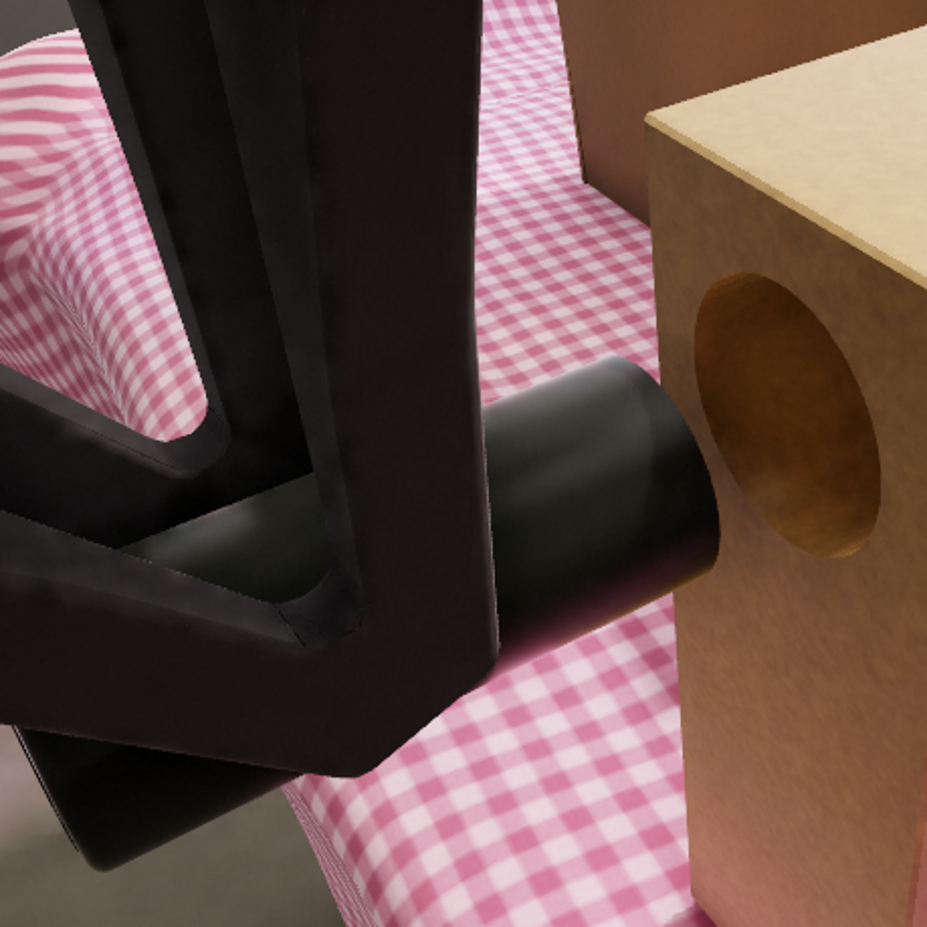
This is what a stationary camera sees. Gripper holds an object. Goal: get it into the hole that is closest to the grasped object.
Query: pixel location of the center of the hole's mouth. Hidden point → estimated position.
[780, 419]
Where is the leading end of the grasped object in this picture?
[650, 469]
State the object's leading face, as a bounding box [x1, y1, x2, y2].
[586, 356, 719, 579]
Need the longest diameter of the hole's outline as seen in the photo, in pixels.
304
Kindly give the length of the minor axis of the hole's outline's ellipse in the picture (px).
154
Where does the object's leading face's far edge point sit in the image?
[608, 488]
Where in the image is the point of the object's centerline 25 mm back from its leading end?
[391, 584]
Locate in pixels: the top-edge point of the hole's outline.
[718, 279]
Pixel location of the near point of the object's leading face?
[699, 447]
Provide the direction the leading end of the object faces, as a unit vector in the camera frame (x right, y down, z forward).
[0.81, -0.39, 0.43]
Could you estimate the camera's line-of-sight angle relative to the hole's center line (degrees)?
59.9
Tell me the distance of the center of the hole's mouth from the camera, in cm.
11.7 cm
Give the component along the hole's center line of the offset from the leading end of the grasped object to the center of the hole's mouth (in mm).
10
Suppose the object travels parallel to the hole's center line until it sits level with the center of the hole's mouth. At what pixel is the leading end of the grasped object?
[742, 428]
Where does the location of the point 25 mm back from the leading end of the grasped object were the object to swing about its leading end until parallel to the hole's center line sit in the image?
[391, 585]
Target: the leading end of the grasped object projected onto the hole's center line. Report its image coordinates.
[684, 462]
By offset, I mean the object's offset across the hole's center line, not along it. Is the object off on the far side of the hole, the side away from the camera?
Yes
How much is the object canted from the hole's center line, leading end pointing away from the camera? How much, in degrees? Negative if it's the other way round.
0.5
